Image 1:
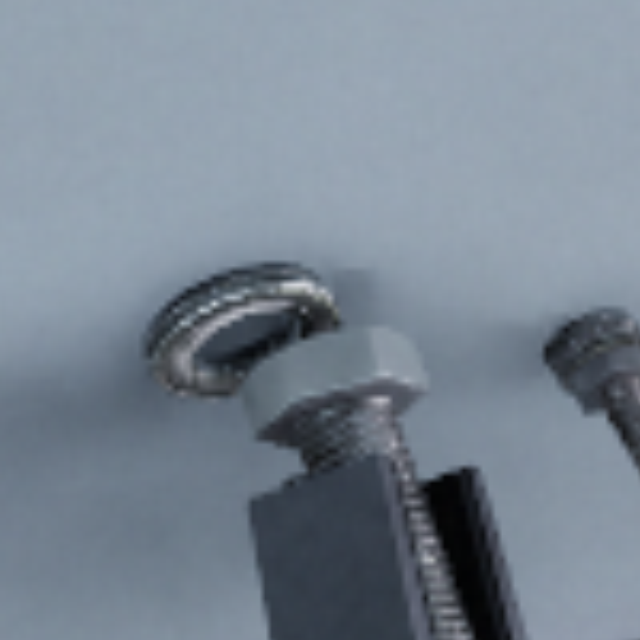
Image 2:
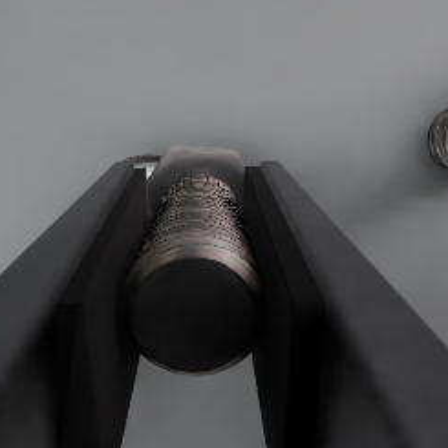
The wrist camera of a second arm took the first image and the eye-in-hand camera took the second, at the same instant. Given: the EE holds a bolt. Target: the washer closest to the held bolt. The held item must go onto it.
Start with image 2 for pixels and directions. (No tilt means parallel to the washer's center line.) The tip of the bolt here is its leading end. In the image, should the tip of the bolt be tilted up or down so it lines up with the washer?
down
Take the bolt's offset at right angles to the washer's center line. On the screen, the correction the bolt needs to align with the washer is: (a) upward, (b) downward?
(b) downward
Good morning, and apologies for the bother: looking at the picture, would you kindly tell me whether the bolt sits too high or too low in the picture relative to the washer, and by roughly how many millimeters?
Too high, by 5.1 mm
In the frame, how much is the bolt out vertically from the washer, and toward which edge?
5.1 mm, toward the top edge
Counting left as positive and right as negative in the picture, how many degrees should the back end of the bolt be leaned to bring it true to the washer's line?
4.1°
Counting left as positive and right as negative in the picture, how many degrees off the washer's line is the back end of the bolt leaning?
-4.1°
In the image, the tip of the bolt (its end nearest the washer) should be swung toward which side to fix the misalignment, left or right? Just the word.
right
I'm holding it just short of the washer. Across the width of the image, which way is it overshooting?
To the right.
